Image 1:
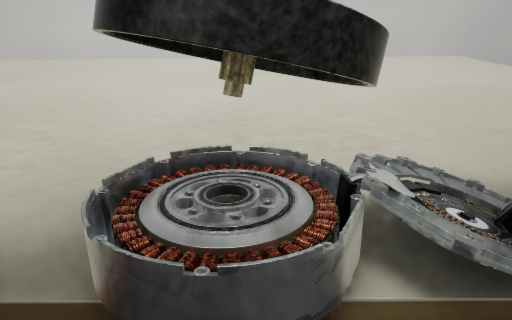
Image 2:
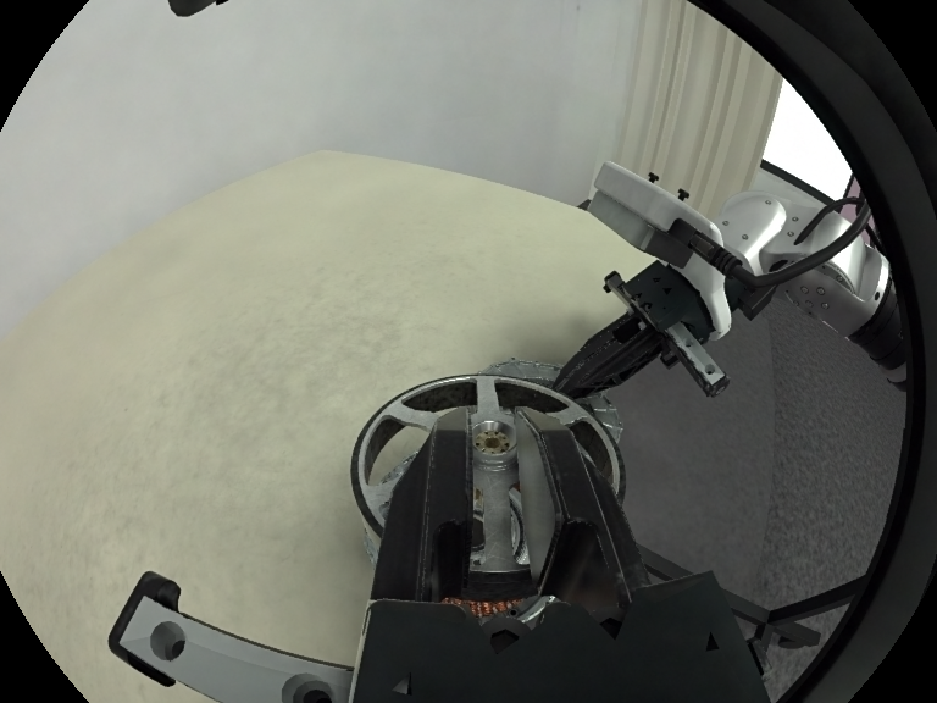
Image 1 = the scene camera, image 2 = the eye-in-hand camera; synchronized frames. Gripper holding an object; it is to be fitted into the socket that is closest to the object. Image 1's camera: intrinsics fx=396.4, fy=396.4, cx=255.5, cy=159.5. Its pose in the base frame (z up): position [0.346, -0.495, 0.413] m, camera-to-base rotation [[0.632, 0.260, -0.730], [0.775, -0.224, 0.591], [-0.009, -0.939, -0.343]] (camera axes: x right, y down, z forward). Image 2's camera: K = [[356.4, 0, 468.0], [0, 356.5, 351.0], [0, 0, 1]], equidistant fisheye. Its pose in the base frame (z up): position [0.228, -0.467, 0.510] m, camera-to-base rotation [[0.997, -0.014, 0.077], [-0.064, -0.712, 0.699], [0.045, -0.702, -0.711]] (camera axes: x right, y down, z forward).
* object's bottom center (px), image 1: (232, 95)
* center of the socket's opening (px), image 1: (226, 193)
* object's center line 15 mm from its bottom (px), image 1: (240, 48)
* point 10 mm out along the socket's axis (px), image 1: (225, 167)
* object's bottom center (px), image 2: (485, 500)
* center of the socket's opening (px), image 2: (471, 530)
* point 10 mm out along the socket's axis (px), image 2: (472, 524)
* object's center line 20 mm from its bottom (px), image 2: (489, 464)
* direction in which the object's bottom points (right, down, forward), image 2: [-0.03, 0.86, 0.51]
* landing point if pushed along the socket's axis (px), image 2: (478, 527)
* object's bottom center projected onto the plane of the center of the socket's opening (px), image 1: (235, 195)
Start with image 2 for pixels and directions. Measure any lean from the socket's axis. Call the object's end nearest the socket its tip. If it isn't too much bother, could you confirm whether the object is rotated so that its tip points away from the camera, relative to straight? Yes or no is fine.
No
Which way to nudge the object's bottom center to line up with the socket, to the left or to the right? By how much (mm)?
2.7 mm left
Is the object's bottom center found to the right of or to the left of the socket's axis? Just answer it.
right
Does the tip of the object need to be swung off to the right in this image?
No.
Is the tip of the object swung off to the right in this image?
Yes.
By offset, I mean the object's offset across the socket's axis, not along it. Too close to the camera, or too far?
Too far.
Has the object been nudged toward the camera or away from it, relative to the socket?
Away from it
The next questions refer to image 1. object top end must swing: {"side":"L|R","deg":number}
{"side":"L","deg":12}
